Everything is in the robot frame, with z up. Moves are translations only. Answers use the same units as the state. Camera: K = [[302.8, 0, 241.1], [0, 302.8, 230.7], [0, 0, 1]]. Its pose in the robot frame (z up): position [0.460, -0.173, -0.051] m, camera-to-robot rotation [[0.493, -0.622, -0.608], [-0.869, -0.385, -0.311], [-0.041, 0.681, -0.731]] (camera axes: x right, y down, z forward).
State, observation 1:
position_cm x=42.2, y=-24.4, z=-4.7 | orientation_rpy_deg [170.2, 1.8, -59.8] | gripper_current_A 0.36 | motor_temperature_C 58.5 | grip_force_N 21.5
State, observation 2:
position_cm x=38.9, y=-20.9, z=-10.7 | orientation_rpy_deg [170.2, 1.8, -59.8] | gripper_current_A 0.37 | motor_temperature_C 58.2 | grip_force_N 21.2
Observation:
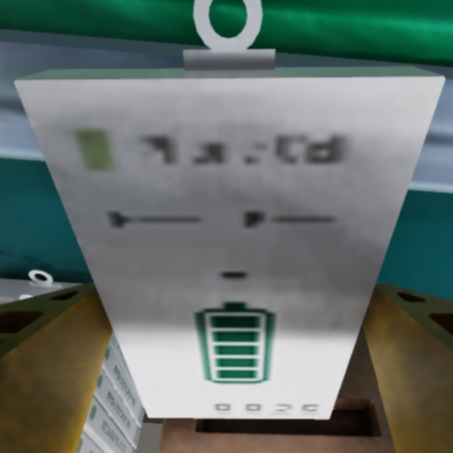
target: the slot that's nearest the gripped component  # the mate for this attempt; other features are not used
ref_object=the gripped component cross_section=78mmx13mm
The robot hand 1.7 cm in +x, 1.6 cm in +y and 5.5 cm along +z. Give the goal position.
x=40.6, y=-19.3, z=-5.2

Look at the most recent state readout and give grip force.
21.2 N

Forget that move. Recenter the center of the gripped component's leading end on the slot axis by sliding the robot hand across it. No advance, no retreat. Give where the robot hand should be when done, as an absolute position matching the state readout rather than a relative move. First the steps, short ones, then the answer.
Now at x=38.9, y=-20.9, z=-10.7
Move by x=1.2, y=-1.7, z=0.3
x: 38.9 + 1.2 = 40.1
y: -20.9 - 1.7 = -22.6
z: -10.7 + 0.3 = -10.4
Answer: x=40.1, y=-22.6, z=-10.4
